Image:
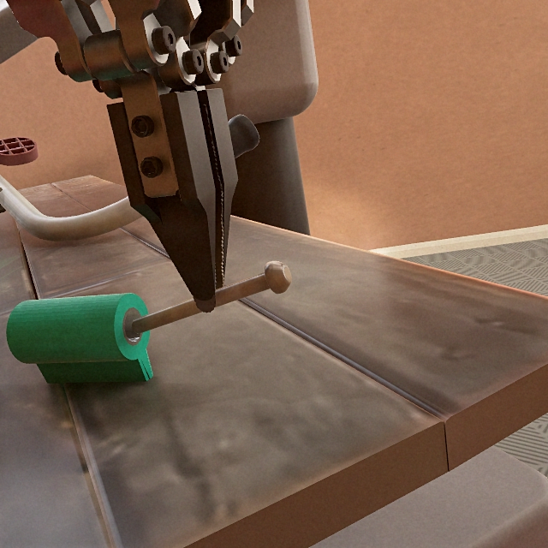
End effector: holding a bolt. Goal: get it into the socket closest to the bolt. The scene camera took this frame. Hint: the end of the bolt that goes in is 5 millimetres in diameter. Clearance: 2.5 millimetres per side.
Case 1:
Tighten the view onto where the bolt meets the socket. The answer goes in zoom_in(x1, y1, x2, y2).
zoom_in(110, 260, 250, 400)
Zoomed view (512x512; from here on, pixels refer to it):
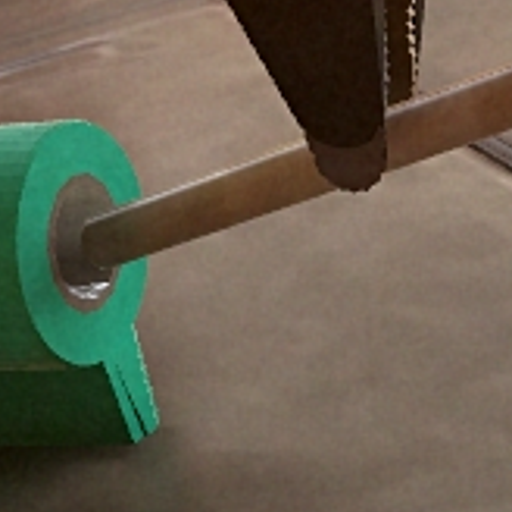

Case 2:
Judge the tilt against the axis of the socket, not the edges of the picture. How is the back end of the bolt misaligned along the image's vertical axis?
Tilted up

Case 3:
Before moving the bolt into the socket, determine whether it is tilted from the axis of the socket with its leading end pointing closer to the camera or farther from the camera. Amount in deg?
Farther, 7 degrees

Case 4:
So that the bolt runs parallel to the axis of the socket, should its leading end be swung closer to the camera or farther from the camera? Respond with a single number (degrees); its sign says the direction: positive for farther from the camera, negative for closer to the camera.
-7
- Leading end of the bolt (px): [97, 243]
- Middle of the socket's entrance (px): [86, 242]
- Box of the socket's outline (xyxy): [54, 186, 116, 299]
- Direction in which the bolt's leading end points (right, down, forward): [-0.87, 0.31, 0.38]
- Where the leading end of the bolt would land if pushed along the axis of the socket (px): [84, 243]
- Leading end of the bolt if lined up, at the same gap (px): [98, 242]
